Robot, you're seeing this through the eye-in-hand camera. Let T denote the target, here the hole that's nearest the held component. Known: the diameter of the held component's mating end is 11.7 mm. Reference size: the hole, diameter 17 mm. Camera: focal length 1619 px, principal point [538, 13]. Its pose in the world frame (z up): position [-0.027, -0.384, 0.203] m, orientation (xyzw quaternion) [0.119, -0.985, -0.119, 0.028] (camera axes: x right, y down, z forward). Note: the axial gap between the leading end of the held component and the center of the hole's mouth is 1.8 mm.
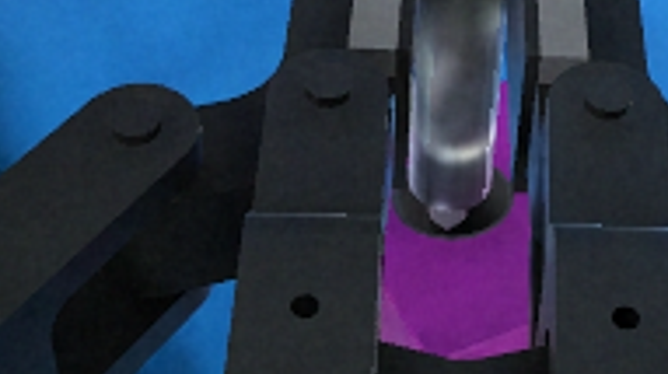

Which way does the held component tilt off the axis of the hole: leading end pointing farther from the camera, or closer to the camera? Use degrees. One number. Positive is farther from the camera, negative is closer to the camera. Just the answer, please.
+5

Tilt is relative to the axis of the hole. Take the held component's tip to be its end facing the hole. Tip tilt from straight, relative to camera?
5° away from the camera.
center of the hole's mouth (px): [452, 196]
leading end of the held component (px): [446, 227]

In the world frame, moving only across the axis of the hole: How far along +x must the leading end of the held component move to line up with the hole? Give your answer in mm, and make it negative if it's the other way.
+0.1

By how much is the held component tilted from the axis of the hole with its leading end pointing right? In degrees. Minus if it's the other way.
-3

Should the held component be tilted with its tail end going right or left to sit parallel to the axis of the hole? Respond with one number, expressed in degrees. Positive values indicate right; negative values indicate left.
-3
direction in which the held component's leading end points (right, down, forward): [-0.08, 0.75, 0.66]

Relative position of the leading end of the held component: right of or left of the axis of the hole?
left
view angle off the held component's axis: 41°

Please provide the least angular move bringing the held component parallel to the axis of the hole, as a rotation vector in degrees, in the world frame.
[4, 2, 3]
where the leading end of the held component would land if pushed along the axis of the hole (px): [446, 236]

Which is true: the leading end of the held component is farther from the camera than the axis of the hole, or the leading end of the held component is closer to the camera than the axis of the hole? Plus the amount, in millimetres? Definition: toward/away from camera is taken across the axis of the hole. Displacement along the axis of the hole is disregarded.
8.4 mm closer
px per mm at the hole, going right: 6.6

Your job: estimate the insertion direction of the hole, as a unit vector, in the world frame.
[-0.22, 0.89, -0.39]
